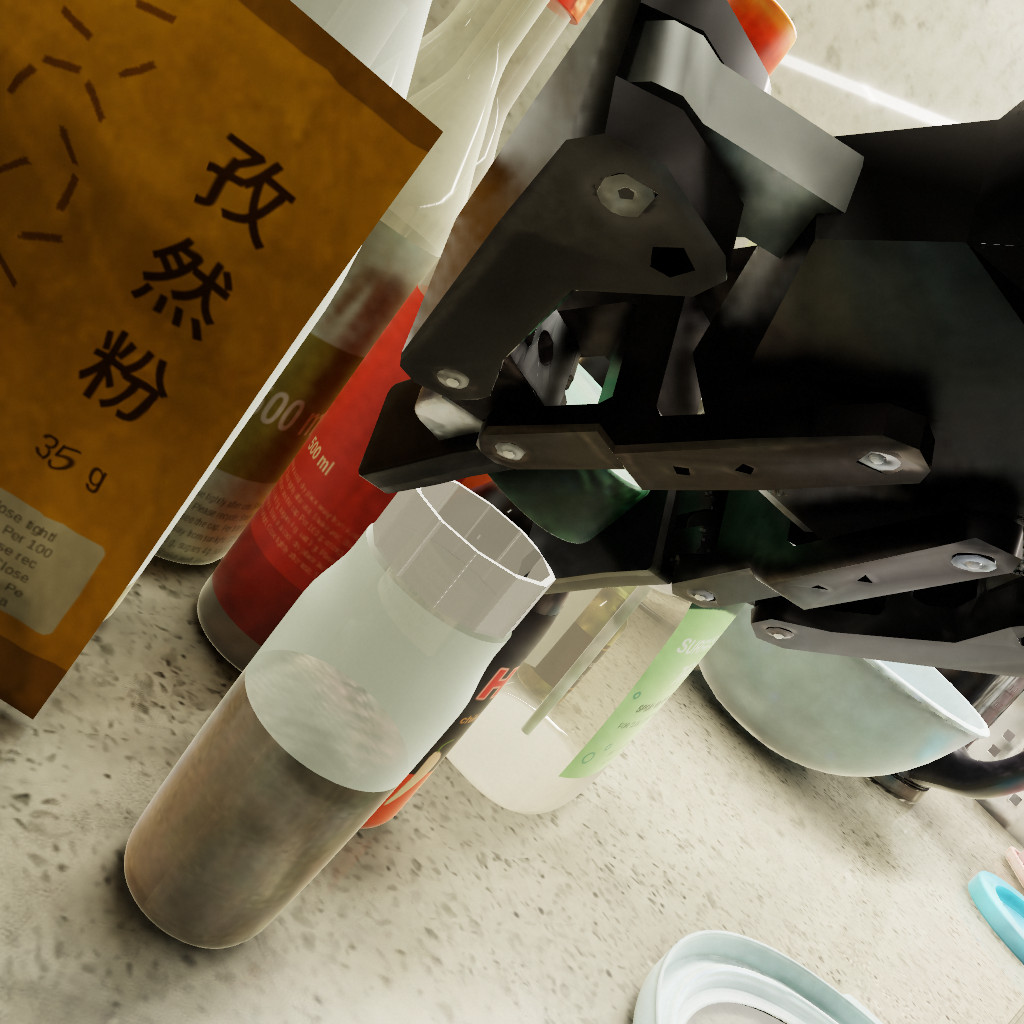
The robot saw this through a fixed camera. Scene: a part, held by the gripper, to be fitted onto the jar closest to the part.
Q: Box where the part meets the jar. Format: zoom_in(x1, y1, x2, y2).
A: zoom_in(380, 310, 690, 620)
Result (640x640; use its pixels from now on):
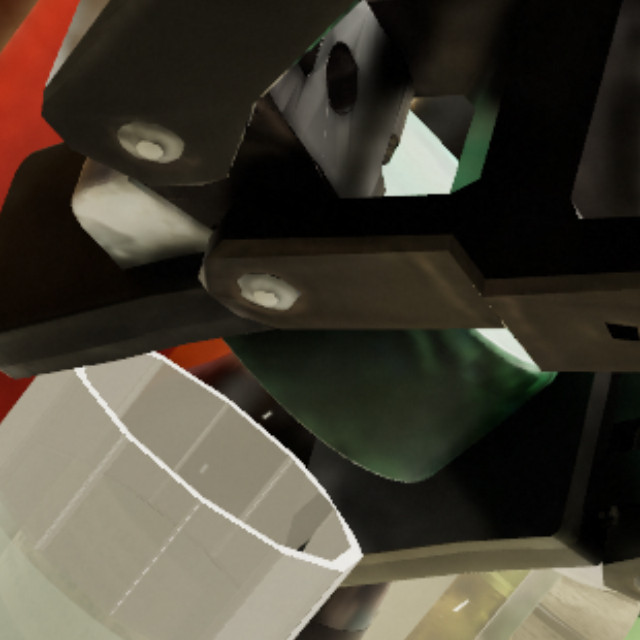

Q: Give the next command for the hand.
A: Tilt the part's tail end 11° left and 9° away from the camera, pivoting on its leading end. Move the part 0.24 cm right and 0.21 cm toward the camera. Then slide it straight on.

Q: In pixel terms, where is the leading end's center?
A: (294, 310)

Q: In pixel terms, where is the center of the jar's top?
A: (217, 447)

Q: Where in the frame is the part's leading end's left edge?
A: (151, 146)

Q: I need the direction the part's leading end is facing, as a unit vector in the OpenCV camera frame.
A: [-0.71, 0.59, 0.38]

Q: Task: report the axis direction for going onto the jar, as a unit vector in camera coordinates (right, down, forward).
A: [-0.61, 0.76, 0.23]

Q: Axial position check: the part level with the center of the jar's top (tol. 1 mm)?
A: No

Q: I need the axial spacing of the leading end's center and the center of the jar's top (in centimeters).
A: 1.51 cm

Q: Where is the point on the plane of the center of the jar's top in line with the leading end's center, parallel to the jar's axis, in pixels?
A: (201, 427)

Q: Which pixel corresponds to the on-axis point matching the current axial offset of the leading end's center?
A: (311, 328)

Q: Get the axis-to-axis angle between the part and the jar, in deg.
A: 14°
